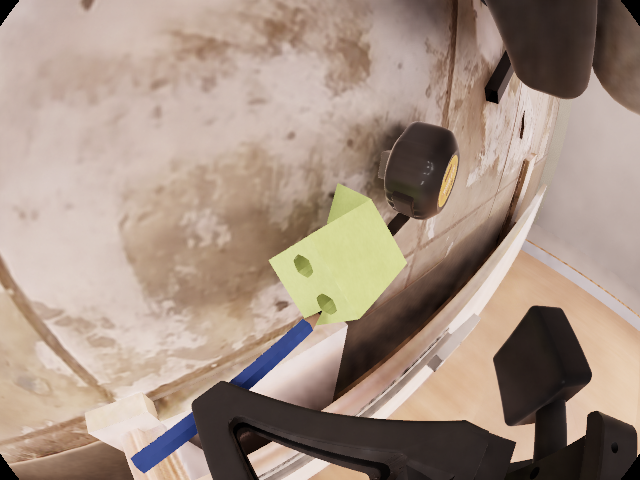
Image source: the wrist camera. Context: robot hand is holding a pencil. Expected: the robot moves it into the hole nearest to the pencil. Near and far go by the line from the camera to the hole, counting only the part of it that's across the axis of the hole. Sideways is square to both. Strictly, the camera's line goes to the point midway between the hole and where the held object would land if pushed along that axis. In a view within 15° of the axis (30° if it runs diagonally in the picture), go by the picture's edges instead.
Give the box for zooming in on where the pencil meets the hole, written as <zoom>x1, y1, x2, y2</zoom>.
<zoom>250, 250, 350, 350</zoom>
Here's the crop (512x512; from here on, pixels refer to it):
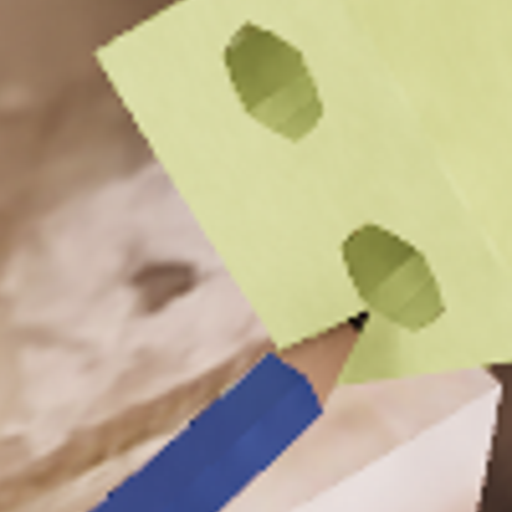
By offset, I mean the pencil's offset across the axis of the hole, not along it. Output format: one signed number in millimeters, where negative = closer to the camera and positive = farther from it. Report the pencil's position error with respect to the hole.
2.7
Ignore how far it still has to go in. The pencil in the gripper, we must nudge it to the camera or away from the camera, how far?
To the camera, 2.7 mm.
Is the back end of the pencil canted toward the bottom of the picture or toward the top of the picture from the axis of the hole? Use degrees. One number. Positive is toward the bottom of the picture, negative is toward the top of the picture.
2
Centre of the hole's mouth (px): [391, 278]
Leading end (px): [370, 311]
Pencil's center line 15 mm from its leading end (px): [255, 419]
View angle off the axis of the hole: 55 deg
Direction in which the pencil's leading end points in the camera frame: [0.60, -0.41, 0.68]
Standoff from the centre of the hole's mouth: 2.0 mm
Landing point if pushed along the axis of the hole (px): [384, 298]
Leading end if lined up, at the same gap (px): [377, 291]
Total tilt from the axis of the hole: 2 deg
